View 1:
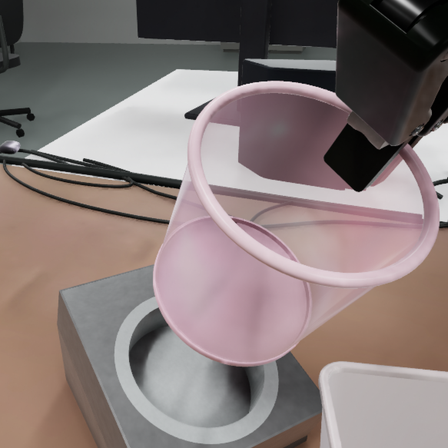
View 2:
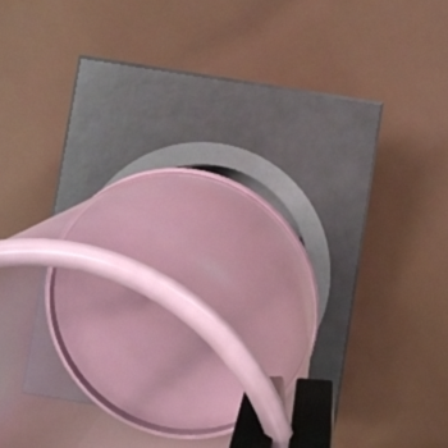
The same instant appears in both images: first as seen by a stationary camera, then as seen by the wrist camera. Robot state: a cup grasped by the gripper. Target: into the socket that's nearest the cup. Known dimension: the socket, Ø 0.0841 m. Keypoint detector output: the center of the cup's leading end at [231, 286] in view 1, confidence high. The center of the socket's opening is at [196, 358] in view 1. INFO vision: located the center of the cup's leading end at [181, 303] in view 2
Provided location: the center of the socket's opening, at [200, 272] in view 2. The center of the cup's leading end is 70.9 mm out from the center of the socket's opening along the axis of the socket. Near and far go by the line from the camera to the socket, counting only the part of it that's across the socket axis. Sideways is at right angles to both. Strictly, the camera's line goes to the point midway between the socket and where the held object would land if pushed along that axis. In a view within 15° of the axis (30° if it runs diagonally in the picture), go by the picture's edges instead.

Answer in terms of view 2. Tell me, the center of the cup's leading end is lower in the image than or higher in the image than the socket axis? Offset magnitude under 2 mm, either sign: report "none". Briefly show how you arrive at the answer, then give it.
Leading end at [181, 303], socket at [200, 272]
Gap along the axis ≈ 70.9 mm
Pushed straight in, it lands at [204, 275]
Its miss has a component of 3.6 px down in the image
Scale that way ≈ 2.59 px/mm
Offset = 3.6 / 2.59 = 1.4 mm
Final answer: none
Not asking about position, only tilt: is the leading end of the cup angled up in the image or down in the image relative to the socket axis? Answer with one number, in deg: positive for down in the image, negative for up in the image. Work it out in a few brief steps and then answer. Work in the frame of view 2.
Leading end at [181, 303]
50 mm back along its center line: [129, 377]
If it were straight, that would be at [155, 336]
The difference has a component of 42.7 px down in the image
At about 4.32 px/mm, that's 42.7 / 4.32 = 9.9 mm
Its rear end leans asin(9.9 / 50) = 11° that way, so its leading end points up in the image
Final answer: -11
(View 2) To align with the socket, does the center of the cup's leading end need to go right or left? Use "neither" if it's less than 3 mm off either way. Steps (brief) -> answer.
Leading end at [181, 303], socket at [200, 272]
Gap along the axis ≈ 70.9 mm
Pushed straight in, it lands at [204, 275]
Its miss has a component of 3.2 px right
Scale that way ≈ 2.57 px/mm
Offset = 3.2 / 2.57 = 1.2 mm
Final answer: neither
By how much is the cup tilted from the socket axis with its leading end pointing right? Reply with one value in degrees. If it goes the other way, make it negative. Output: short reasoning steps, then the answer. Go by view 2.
Leading end at [181, 303]
50 mm back along its center line: [129, 377]
If it were straight, that would be at [155, 336]
The difference has a component of 27.4 px left
At about 4.26 px/mm, that's 27.4 / 4.26 = 6.4 mm
Its rear end leans asin(6.4 / 50) = 7° that way, so its leading end points right
Final answer: +7
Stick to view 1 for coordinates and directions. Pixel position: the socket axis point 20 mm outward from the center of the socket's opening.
[204, 340]
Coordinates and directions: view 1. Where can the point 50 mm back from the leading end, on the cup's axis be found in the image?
[267, 236]
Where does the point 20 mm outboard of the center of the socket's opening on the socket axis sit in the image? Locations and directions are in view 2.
[195, 278]
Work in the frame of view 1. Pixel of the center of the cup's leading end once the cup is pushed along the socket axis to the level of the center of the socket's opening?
[199, 359]
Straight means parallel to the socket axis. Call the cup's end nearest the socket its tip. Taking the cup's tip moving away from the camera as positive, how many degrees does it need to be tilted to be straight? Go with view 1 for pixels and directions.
-12°
